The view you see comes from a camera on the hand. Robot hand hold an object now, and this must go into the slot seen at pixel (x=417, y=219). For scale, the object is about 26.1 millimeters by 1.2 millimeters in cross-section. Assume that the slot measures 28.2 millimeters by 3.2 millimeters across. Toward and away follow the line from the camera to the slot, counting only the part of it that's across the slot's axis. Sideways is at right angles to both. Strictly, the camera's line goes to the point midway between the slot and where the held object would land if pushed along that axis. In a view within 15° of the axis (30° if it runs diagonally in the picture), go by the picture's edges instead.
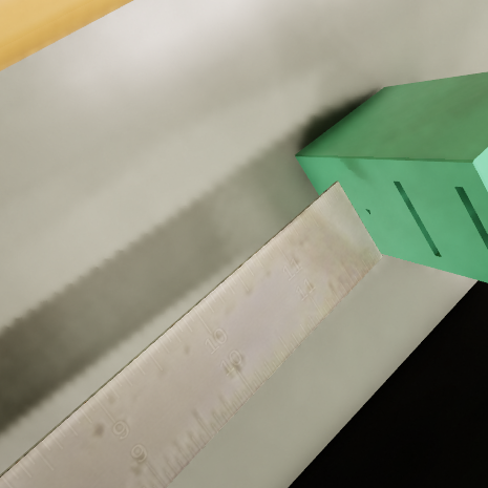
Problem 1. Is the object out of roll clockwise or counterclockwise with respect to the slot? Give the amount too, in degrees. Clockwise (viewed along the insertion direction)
Counterclockwise, 2 degrees
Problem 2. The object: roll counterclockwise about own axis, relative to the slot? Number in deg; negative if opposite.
2
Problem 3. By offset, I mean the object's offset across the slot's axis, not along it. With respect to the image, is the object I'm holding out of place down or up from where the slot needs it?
up
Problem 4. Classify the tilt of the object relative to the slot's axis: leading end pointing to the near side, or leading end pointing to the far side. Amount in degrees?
Far side, 10 degrees
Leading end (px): [359, 219]
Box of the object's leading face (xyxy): [335, 180, 383, 256]
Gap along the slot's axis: 16 mm
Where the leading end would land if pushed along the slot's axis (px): [398, 185]
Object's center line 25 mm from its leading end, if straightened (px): [292, 278]
